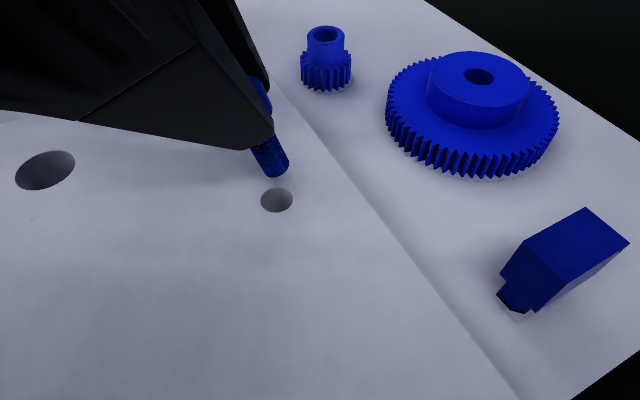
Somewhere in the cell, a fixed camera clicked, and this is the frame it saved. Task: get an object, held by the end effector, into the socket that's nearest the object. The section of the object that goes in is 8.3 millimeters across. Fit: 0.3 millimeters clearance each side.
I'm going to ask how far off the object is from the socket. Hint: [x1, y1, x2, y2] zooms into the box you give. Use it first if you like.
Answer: [200, 110, 330, 240]
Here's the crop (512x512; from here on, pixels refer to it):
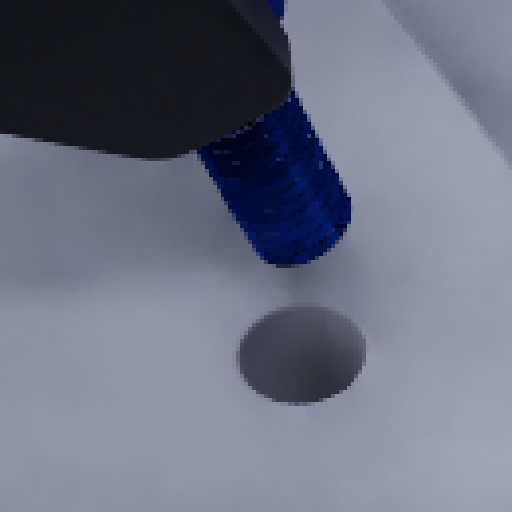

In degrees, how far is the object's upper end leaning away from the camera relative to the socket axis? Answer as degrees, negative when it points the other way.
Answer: -1

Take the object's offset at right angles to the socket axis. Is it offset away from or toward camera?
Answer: Away

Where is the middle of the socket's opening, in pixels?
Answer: [302, 351]

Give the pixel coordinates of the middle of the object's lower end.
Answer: [301, 223]

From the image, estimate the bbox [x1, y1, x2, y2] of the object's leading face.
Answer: [250, 181, 353, 267]

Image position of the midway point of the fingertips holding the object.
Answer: [211, 17]

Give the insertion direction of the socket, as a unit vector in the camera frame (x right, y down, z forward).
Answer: [0.01, 0.63, 0.78]

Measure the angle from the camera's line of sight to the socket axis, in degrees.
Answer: 39°

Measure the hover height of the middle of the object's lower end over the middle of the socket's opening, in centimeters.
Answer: 0.45 cm

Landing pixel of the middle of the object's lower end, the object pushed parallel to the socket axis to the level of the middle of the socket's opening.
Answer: [307, 264]

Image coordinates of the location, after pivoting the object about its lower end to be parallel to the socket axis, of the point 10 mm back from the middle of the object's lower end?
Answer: [288, 123]

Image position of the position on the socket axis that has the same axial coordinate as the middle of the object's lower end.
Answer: [296, 311]
